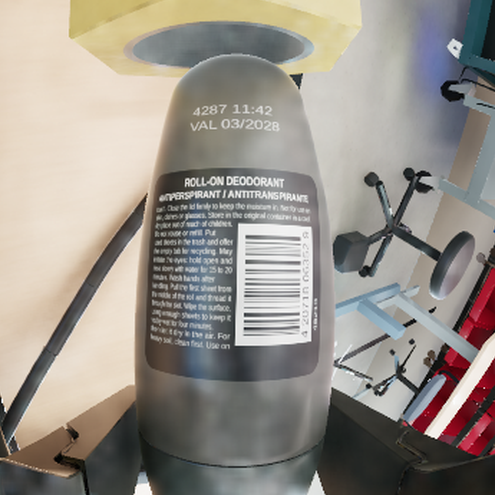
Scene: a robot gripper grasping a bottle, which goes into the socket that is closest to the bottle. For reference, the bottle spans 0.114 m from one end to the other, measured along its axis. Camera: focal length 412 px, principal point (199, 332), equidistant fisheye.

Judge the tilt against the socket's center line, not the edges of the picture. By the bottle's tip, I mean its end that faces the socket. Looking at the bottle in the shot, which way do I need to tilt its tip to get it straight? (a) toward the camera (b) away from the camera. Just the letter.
a

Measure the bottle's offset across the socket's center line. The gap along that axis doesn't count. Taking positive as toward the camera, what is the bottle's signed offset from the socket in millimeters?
-6 mm

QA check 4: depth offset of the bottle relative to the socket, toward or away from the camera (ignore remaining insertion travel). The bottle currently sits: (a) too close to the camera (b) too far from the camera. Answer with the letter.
b

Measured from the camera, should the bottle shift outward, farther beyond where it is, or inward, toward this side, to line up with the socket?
Inward

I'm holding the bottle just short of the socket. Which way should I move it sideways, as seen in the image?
Left.
